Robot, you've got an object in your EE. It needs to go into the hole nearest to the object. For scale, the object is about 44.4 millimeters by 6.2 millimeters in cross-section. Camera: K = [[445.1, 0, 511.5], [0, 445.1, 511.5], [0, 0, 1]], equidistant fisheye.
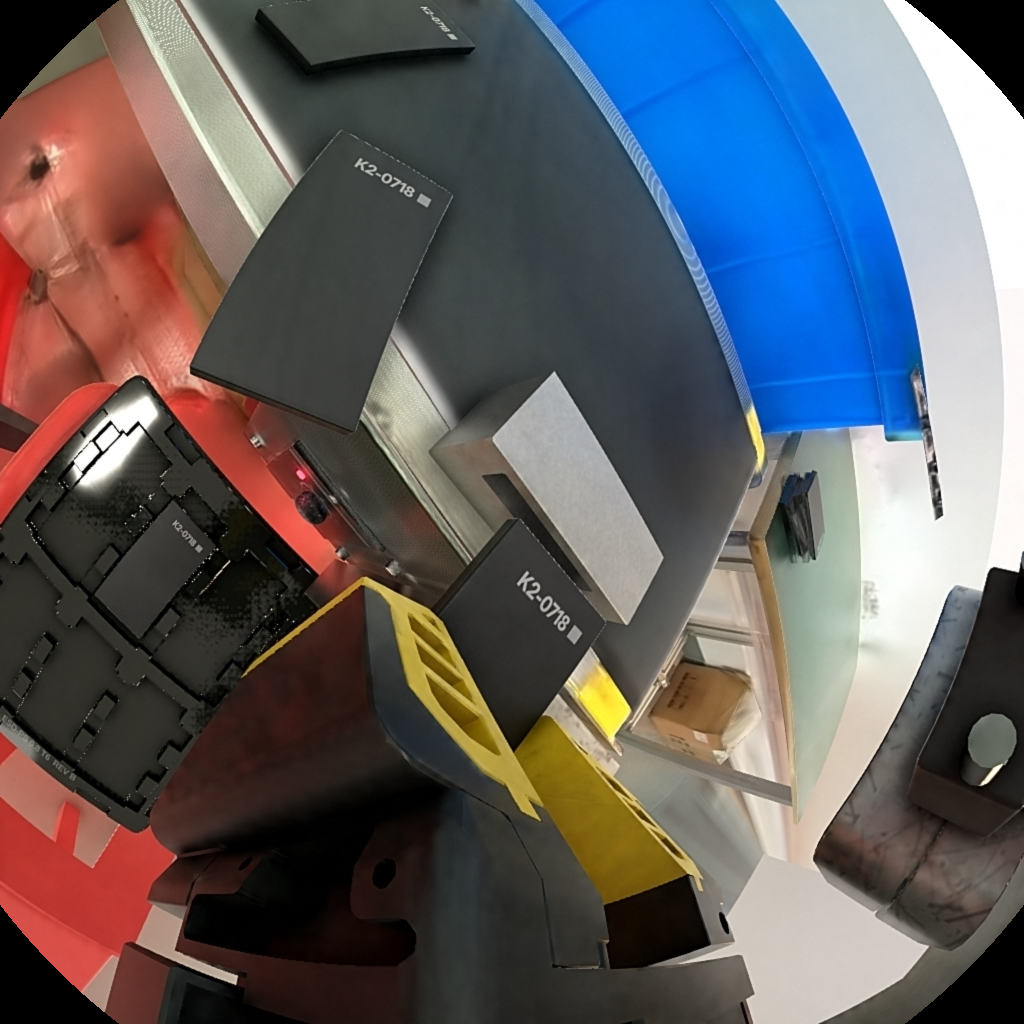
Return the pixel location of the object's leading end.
(561, 573)

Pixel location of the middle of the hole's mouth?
(540, 537)

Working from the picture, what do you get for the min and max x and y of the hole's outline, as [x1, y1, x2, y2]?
[480, 472, 593, 592]

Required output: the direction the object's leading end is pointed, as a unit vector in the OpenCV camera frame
[0.59, -0.70, 0.40]

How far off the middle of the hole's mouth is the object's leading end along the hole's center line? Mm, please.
5.5 mm

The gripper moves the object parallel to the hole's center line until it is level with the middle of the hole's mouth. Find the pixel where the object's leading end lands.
(570, 559)

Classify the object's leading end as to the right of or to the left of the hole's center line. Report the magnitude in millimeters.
right, 10.5 mm

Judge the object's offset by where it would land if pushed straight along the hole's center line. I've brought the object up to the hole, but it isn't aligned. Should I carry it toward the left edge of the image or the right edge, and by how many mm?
The left edge, 10.5 mm

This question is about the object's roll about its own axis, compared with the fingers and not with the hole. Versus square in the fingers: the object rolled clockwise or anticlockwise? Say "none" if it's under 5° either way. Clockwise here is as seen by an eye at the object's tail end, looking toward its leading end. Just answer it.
none

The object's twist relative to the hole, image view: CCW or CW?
CCW

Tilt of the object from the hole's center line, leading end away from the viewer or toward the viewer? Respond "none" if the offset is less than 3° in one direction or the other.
none

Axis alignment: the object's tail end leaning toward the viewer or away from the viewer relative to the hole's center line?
away

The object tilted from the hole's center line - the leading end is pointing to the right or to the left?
right

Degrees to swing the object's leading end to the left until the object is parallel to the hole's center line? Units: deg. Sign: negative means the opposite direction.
+2

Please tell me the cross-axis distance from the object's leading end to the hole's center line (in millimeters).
10.5 mm
